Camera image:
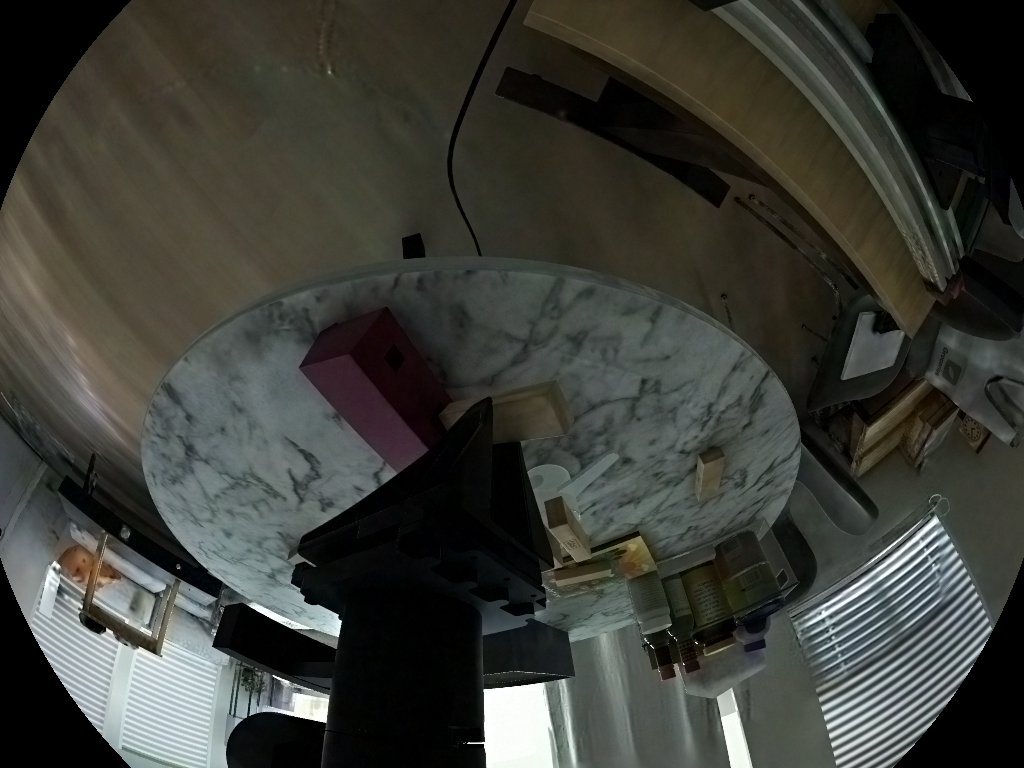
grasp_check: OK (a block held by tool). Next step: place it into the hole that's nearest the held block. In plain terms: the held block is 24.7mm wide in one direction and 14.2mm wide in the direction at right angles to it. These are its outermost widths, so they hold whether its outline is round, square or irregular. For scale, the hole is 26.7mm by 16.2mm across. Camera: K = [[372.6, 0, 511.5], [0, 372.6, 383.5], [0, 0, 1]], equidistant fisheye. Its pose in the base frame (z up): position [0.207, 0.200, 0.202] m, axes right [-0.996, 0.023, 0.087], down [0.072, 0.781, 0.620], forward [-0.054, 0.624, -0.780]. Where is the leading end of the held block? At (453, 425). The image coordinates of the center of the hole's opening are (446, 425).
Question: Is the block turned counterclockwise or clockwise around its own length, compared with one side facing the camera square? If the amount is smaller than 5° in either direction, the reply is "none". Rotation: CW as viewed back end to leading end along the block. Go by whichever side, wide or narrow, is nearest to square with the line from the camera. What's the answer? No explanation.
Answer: counterclockwise
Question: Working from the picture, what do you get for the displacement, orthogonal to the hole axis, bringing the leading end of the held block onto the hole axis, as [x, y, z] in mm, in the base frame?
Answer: [-0.1, 0.0, -0.2]
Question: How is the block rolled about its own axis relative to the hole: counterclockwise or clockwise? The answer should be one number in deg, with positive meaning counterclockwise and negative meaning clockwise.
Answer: -15
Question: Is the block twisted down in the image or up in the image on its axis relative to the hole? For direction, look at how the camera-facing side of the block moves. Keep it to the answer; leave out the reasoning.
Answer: up
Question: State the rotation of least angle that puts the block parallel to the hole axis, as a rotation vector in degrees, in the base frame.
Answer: [-2, -4, -9]
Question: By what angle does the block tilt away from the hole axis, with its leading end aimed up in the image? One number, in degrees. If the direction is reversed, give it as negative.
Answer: -4
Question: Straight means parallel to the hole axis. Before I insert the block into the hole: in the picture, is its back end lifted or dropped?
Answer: Lifted
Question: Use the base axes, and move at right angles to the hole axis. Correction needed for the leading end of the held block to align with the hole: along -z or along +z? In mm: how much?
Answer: -z, 0.2 mm
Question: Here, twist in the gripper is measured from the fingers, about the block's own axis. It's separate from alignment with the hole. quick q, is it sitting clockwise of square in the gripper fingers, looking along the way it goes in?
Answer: yes
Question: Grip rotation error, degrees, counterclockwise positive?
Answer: -13°
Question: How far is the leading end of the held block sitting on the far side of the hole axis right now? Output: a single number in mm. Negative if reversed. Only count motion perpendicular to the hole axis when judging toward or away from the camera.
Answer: -0.1
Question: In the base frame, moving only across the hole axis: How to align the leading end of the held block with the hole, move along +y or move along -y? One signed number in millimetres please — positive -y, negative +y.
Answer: 0.0
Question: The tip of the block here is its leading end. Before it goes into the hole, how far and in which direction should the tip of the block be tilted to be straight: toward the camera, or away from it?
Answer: 9° toward the camera
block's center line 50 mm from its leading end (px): (519, 414)
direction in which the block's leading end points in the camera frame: [-0.79, 0.18, 0.58]
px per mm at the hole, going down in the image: 1.6
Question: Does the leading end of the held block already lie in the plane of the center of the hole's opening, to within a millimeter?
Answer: no
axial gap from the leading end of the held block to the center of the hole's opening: 5.8 mm
